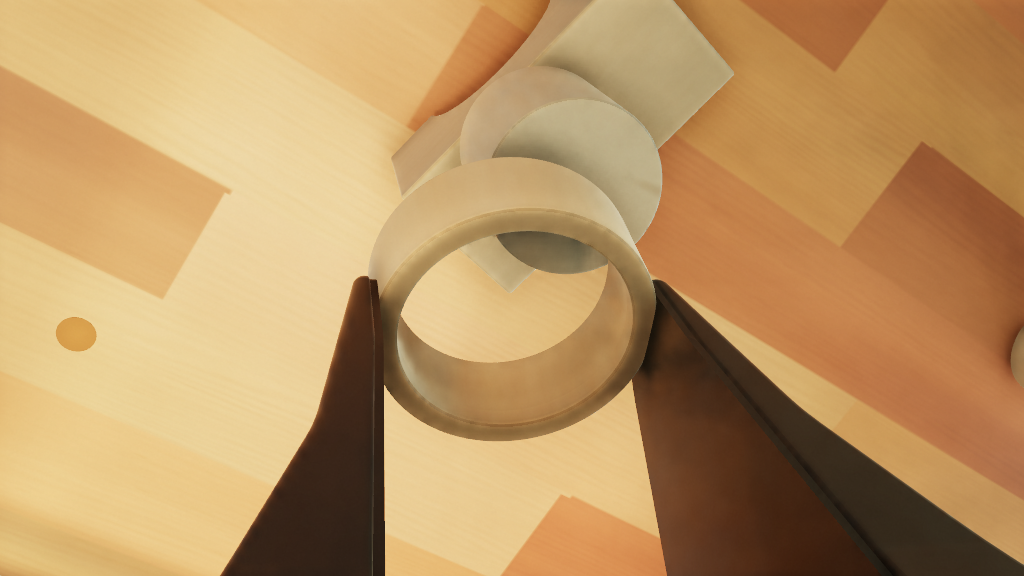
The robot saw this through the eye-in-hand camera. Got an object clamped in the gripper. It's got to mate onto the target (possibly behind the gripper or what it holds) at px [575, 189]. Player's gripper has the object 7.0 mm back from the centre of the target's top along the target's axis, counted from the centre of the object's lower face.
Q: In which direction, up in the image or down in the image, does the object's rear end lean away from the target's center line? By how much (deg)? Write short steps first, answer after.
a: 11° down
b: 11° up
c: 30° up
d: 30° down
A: Leading end at (501, 276)
10 mm back along its center line: (511, 314)
If it were straight, that would be at (513, 302)
The difference has a component of 12.3 px down in the image
At about 6.4 px/mm, that's 12.3 / 6.4 = 1.9 mm
Its rear end leans asin(1.9 / 10) = 11° that way, so its leading end points up in the image
Answer: a
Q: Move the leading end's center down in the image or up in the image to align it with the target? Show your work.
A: Leading end at (501, 276), target at (575, 189)
Gap along the axis ≈ 7.0 mm
Pushed straight on, it lands at (493, 259)
Its miss has a component of 65.0 px down in the image
Scale that way ≈ 6.03 px/mm
Offset = 65.0 / 6.03 = 10.8 mm
Answer: up
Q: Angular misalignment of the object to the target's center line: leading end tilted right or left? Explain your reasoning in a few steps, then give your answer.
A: Leading end at (501, 276)
10 mm back along its center line: (511, 314)
If it were straight, that would be at (513, 302)
The difference has a component of 1.9 px left
At about 6.91 px/mm, that's 1.9 / 6.91 = 0.3 mm
Its rear end leans asin(0.3 / 10) = 2° that way, so its leading end points right
Answer: right
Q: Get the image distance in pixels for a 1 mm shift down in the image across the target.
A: 6.2
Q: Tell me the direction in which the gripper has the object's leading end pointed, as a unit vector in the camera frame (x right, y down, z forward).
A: [-0.15, -0.55, 0.82]
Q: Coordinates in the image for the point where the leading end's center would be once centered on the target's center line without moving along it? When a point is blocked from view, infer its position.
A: (586, 203)
